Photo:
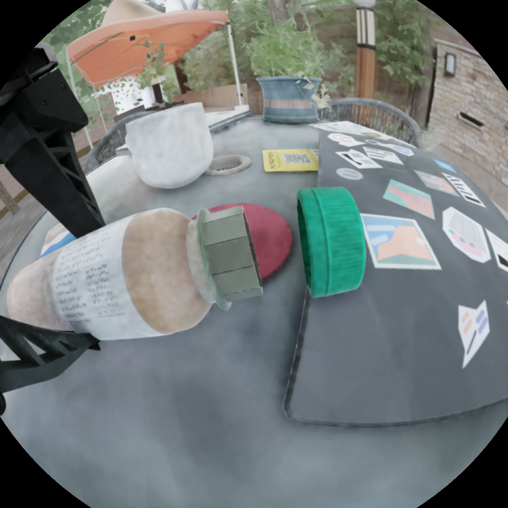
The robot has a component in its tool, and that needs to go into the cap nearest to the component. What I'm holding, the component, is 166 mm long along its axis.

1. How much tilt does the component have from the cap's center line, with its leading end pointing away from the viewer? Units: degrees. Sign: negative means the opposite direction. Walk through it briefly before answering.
Leading end at (252, 249)
50 mm back along its center line: (142, 276)
If it were straight, that would be at (148, 264)
The difference has a component of 8.4 px toward the viewer
At about 1.35 px/mm, that's 8.4 / 1.35 = 6.2 mm
Its tail end leans asin(6.2 / 50) = 7° that way, so its leading end points away from the viewer
Final answer: +7
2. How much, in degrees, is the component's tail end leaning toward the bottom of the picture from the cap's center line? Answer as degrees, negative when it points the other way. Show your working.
Leading end at (252, 249)
50 mm back along its center line: (142, 276)
If it were straight, that would be at (148, 264)
The difference has a component of 11.2 px toward the bottom of the picture
At about 2.21 px/mm, that's 11.2 / 2.21 = 5.1 mm
Its tail end leans asin(5.1 / 50) = 6° that way, so its leading end points toward the top of the picture
Final answer: +6
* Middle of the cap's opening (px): (304, 243)
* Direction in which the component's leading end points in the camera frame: [0.97, -0.23, -0.05]
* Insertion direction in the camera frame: [0.98, -0.13, -0.17]
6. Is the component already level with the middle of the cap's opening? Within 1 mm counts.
No
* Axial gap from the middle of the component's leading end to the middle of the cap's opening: 19.7 mm
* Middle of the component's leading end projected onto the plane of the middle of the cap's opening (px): (304, 242)
